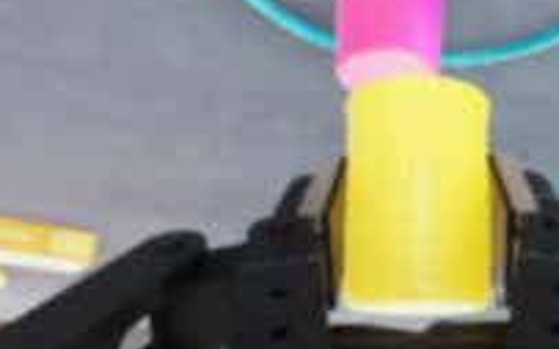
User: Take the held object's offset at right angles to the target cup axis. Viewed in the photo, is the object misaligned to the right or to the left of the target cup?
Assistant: Right

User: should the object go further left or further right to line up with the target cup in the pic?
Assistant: further left

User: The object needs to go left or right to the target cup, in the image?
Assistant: Left

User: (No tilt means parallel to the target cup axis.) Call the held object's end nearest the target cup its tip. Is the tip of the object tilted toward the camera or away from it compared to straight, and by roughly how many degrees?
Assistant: Toward the camera, 4°
